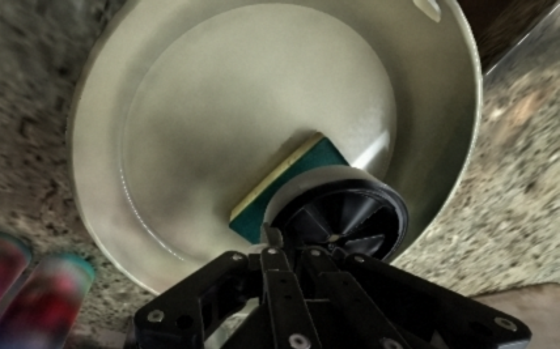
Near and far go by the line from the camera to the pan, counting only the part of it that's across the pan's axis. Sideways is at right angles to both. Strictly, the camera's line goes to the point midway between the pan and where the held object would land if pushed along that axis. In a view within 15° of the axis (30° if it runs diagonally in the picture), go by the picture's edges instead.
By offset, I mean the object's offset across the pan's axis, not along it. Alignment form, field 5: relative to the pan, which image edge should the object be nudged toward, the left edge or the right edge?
Left edge

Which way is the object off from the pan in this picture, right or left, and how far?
Right, 25.3 mm

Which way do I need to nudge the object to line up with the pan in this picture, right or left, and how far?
Left, 25.3 mm

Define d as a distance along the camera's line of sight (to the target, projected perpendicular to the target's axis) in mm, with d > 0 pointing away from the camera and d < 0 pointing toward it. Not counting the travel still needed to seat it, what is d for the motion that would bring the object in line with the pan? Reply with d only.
-26.3

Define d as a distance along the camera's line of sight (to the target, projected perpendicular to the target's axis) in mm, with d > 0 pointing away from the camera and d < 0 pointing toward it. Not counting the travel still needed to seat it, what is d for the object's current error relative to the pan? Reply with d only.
26.3

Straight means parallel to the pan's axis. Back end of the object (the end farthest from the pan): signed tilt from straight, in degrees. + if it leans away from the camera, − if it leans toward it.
-2°

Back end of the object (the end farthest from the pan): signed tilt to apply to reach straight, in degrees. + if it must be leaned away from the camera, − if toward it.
2°
